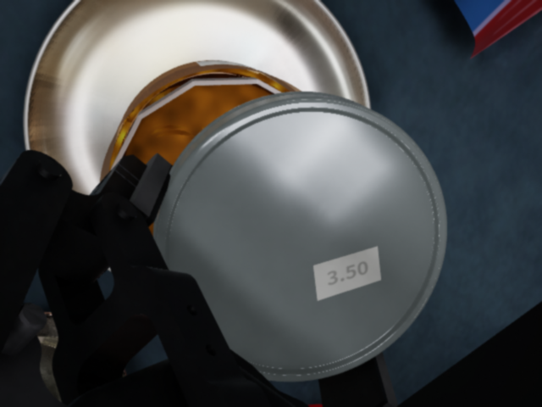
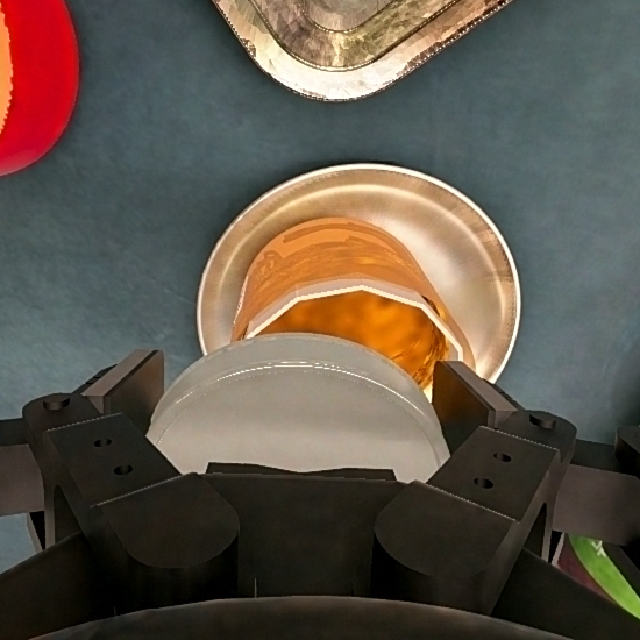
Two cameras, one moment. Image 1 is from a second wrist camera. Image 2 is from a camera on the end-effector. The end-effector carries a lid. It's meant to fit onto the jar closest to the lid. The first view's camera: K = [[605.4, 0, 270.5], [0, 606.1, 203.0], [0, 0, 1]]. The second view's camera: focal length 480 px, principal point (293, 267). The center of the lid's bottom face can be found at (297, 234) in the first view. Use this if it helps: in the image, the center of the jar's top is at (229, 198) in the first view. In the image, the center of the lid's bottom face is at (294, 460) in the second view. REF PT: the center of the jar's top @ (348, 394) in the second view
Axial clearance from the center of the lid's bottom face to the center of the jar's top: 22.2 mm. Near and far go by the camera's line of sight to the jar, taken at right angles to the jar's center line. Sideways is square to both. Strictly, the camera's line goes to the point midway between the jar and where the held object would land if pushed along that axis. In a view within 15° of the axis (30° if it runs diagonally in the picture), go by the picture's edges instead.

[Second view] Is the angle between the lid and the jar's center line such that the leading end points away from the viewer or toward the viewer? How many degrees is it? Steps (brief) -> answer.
If it were straight, the lid would be seen about 43° from end-on
It's seen about 44° from end-on
Its back end leans 44 - 43 = 1° away from the viewer, so its leading end points toward the viewer
Answer: toward, 1°
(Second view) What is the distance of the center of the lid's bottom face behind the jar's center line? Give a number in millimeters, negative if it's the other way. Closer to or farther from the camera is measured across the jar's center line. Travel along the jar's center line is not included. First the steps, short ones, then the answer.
The second view: leading end at (294, 460), jar at (348, 394)
The first view: leading end at (297, 234), jar at (229, 198)
Let g be the gap along the axis, d the offset away from the second view's camera, and s the offset to the right in the second view
s ≈ -18.0 mm
In the second view it looks 16.3 mm out along the axis: 0.6 g + 0.8 d + 0.07 s = 16.3
In the first view it looks 18.0 mm out along the axis: 0.29 g - 0.52 d - 0.8 s = 18.0
Solving: g = 22.1 mm, d = 5.4 mm
Answer: 5.4
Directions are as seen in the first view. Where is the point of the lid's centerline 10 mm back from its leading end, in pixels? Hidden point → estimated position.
(305, 245)
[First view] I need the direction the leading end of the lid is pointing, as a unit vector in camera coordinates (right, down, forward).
[-0.18, -0.26, 0.95]
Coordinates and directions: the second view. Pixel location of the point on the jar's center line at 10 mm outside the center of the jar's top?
(351, 414)
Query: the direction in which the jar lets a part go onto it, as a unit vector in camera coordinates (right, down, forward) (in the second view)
[0.01, -0.37, 0.93]
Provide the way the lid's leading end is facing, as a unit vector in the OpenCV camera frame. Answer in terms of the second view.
[0.01, -0.38, 0.93]
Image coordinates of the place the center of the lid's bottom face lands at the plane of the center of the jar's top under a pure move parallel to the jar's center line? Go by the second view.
(295, 410)
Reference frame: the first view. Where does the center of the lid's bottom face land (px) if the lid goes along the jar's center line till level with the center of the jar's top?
(283, 213)
